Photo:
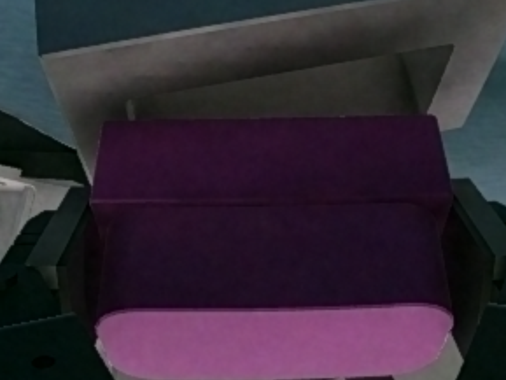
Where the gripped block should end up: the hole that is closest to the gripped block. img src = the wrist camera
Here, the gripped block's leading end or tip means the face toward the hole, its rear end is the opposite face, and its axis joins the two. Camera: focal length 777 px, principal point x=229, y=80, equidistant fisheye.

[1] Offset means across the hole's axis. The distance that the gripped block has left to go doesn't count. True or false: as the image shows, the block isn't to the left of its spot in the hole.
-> False

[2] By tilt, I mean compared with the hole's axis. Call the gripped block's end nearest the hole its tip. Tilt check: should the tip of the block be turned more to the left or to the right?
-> left

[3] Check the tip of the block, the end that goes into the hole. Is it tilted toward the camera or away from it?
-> Away from it

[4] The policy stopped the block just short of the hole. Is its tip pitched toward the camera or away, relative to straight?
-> Its tip is pitched away from the camera.
